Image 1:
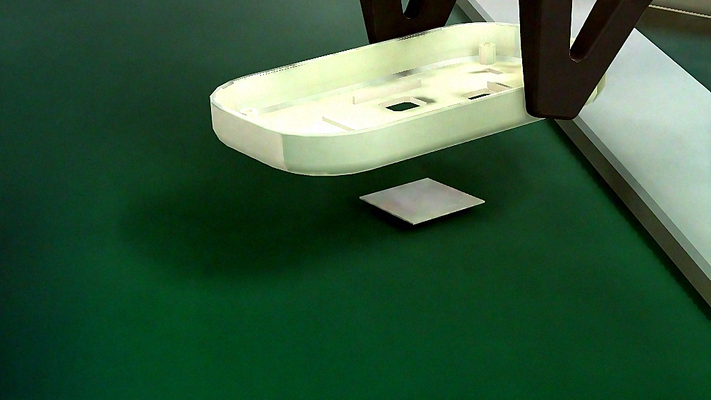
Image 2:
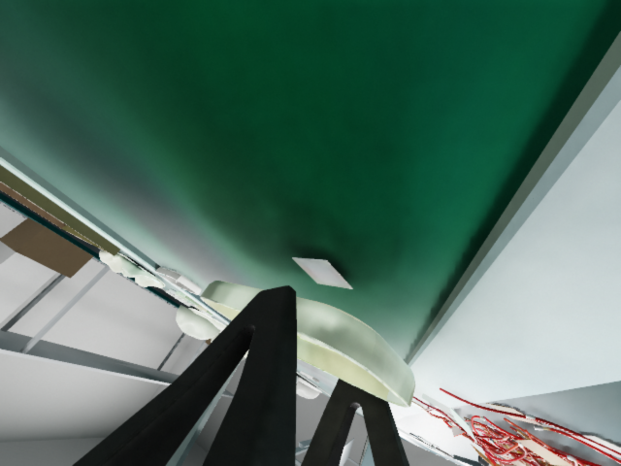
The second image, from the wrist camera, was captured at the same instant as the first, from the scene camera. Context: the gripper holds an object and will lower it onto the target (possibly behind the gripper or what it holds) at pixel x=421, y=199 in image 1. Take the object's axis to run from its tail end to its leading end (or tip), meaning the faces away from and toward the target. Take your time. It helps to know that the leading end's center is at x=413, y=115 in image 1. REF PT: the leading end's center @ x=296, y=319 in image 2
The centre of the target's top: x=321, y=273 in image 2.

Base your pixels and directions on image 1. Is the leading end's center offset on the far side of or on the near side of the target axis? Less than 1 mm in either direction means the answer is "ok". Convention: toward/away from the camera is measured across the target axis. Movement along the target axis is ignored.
Near side

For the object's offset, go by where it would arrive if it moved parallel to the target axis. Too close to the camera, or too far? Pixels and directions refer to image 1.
Too close.

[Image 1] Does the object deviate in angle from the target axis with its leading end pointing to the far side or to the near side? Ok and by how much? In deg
1 deg to the near side
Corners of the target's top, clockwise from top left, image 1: x=358, y=197, x=428, y=176, x=484, y=201, x=413, y=223
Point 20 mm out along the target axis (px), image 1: x=419, y=124
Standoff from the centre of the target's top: 23 mm
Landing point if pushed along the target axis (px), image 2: x=318, y=274
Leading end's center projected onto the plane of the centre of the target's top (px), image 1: x=415, y=203
